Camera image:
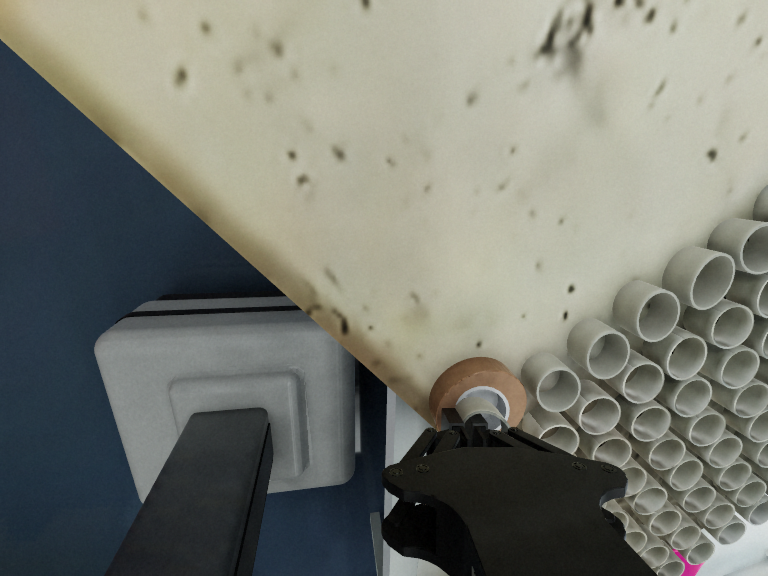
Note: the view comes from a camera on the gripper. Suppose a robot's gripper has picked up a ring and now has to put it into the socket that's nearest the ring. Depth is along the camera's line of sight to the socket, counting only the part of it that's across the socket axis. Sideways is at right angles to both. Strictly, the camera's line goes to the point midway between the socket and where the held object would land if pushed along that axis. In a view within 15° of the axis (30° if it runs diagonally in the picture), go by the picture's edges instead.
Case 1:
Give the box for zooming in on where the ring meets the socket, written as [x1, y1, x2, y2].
[410, 340, 530, 460]
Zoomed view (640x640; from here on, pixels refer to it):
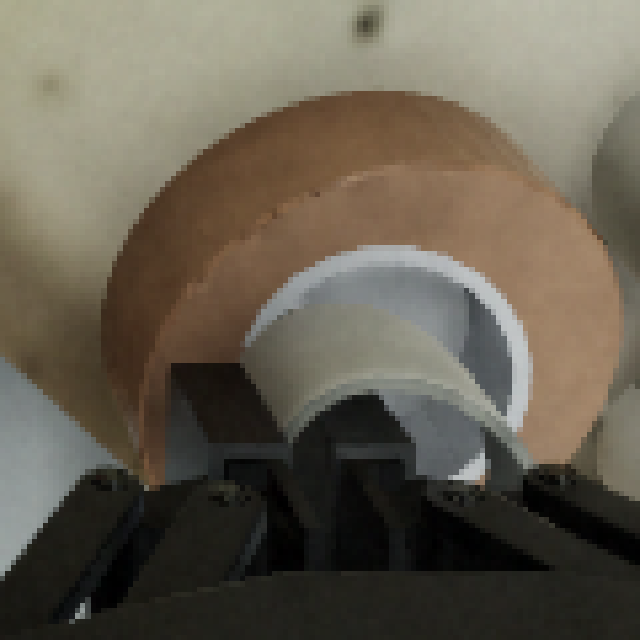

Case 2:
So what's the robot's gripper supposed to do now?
Swing the ring's rear end 17 degrees further from the camera, pivoting on its leading end. Move the ring 5.7 mm to the right. Then slide it straight in.
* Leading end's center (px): [361, 441]
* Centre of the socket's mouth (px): [386, 383]
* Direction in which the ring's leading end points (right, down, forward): [-0.02, -0.09, 1.00]
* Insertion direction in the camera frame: [-0.16, -0.34, 0.93]
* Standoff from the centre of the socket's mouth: 5.1 mm
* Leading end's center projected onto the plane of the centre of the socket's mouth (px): [342, 408]
